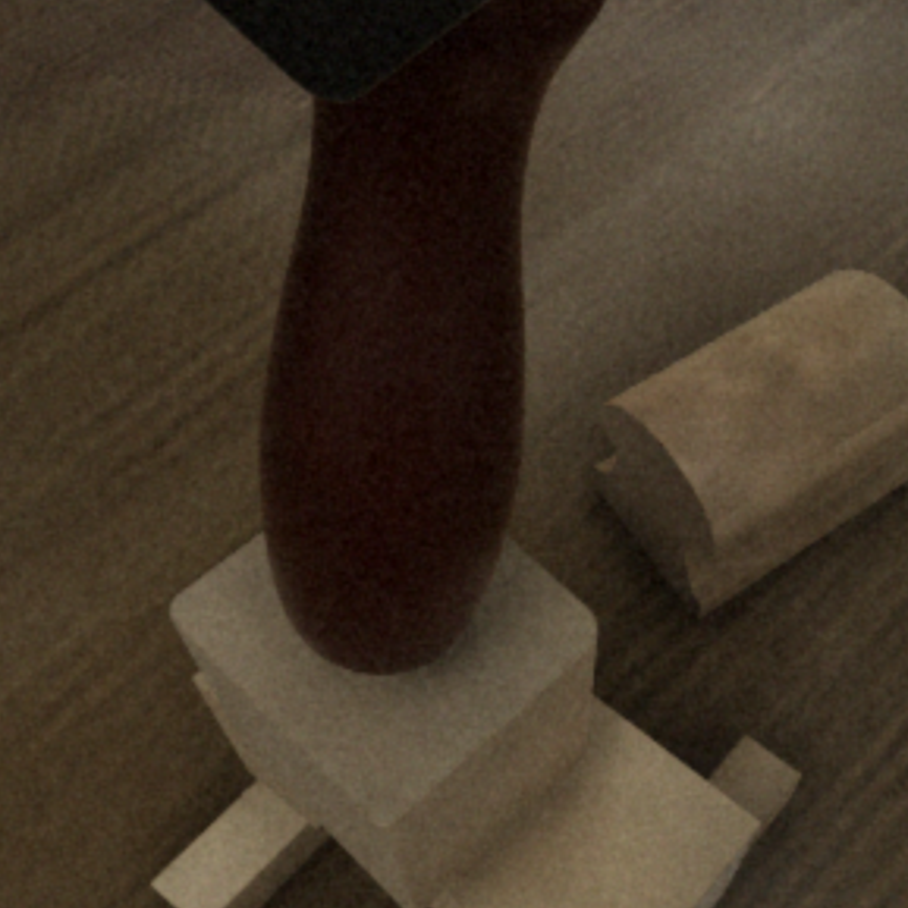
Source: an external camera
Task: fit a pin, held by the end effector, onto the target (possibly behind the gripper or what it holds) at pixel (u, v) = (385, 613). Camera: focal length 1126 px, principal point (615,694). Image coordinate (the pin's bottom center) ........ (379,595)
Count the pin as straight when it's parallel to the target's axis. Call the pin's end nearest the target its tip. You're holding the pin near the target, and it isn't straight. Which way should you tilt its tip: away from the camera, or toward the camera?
toward
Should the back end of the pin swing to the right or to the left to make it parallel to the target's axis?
Left
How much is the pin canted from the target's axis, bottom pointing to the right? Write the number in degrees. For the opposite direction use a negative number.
-9
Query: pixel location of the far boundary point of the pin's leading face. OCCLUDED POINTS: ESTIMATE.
(361,516)
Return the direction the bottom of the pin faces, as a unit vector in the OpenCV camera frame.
[-0.23, 0.42, 0.88]
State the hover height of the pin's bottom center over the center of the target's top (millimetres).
3 mm
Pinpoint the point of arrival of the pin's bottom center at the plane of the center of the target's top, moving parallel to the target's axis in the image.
(383,612)
